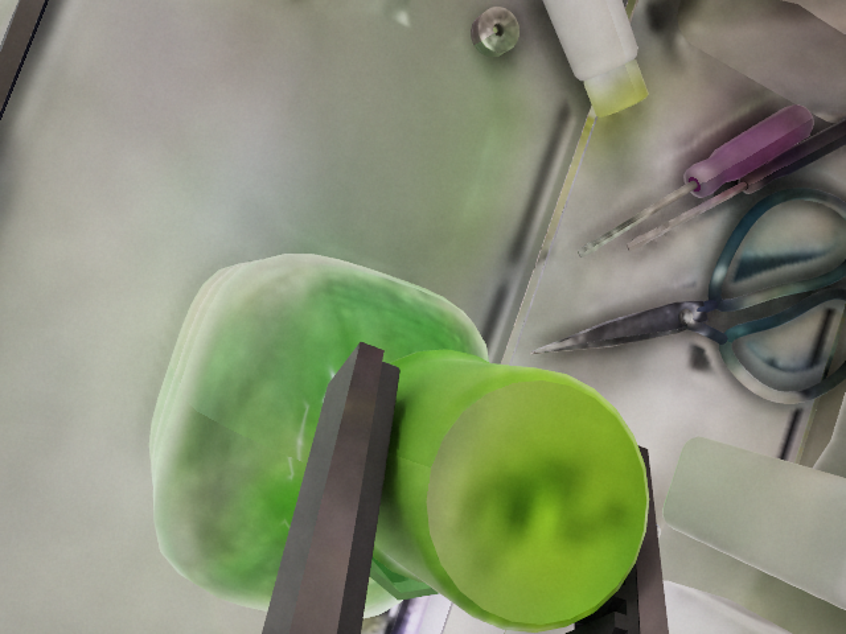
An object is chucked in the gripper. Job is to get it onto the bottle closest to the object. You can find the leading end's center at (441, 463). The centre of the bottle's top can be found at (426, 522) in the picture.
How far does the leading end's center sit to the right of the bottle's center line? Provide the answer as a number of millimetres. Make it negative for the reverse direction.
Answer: -5.3
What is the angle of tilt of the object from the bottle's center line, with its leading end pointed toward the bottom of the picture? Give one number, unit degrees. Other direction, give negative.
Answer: 8
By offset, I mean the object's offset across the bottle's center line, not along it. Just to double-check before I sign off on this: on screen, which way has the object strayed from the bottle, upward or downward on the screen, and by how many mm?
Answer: Upward, 16.7 mm
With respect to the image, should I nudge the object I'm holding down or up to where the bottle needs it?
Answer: down
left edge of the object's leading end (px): (329, 472)
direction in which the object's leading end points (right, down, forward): [-0.33, 0.09, 0.94]
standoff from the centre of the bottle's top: 21.9 mm
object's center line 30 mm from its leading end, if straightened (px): (525, 513)
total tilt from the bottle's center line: 8 deg
